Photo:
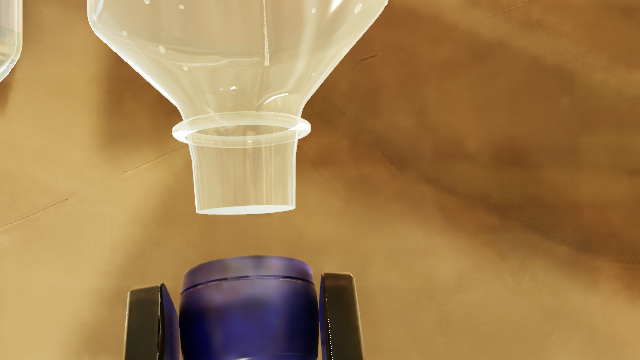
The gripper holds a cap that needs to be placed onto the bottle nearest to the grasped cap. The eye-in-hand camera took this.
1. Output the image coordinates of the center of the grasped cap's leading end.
x=248, y=272
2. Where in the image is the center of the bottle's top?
x=246, y=210
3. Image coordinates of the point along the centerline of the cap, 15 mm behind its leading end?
x=250, y=339
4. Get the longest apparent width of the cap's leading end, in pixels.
131 px
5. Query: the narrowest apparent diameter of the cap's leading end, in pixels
33 px
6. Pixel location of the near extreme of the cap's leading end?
x=247, y=254
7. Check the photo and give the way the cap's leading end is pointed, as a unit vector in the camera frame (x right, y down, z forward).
[-0.09, -0.92, 0.39]
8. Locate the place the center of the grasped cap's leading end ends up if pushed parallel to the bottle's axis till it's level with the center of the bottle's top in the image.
x=245, y=211
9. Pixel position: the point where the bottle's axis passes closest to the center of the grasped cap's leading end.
x=249, y=273
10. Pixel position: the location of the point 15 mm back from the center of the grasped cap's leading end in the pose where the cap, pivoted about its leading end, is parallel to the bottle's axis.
x=251, y=339
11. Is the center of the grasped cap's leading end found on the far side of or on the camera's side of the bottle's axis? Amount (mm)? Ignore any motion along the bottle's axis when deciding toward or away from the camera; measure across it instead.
Unclear from this view: somewhere between 3 mm to the camera's side and 10 mm to the far side. A closer look or another angle would help.
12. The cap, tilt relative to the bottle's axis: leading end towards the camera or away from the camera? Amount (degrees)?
away, 16.0 degrees
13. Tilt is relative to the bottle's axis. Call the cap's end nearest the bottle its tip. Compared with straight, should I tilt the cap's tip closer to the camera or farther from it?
Closer to the camera.
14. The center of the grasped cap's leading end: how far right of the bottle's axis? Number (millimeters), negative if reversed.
0
